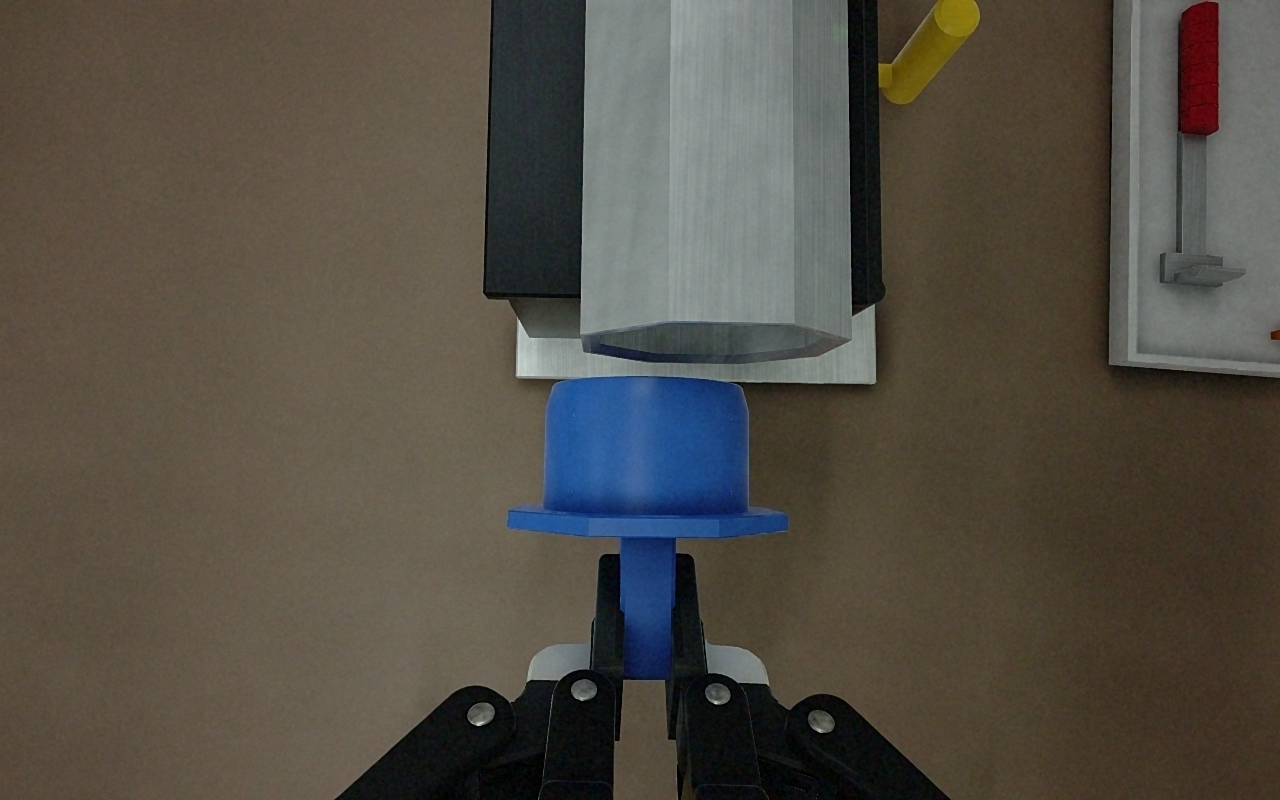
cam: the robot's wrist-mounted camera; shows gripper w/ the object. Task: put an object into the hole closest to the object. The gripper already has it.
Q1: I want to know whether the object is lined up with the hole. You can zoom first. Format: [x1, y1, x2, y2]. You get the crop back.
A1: [340, 230, 910, 800]
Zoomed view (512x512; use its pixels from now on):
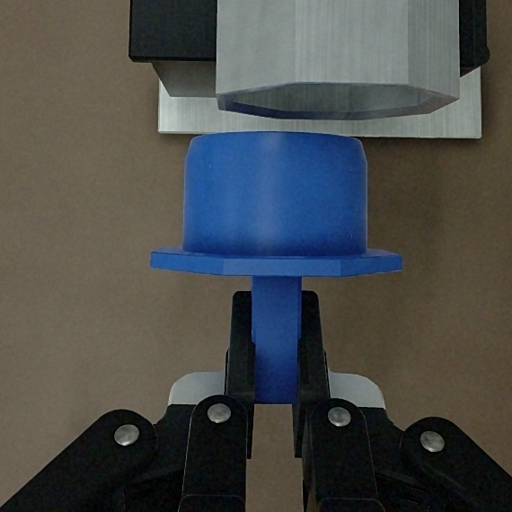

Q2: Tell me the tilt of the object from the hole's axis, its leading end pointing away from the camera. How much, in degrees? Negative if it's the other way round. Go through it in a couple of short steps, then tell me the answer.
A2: If it were straight, the object would be seen about 84° from end-on
It's seen about 84° from end-on
Its rear end leans 84 - 84 = 0°
Final answer: 0

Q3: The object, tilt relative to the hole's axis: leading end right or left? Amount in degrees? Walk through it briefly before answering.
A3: Leading end at [276, 141]
50 mm back along its center line: [273, 331]
If it were straight, that would be at [274, 330]
The difference has a component of 0.7 px left
At about 3.8 px/mm, that's 0.7 / 3.8 = 0.2 mm
Its rear end leans asin(0.2 / 50) = 0° that way
Final answer: 0°

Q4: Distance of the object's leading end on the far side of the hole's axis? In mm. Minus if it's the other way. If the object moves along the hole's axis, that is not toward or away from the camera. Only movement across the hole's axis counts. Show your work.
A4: Leading end at [276, 141], hole at [331, 105]
Gap along the axis ≈ 8.4 mm
Pushed straight in, it lands at [276, 110]
Its miss has a component of 5.8 px farther from the camera
Scale that way ≈ 0.57 px/mm
Offset = 5.8 / 0.57 = 10.2 mm
Final answer: 10.2

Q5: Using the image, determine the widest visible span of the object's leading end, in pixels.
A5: 173

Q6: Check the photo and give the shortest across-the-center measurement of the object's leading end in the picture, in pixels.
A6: 19

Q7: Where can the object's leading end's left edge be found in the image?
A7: [191, 140]

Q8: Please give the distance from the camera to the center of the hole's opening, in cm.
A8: 16.9 cm

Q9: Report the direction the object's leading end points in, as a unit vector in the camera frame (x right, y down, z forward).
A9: [0.01, -1.00, 0.09]
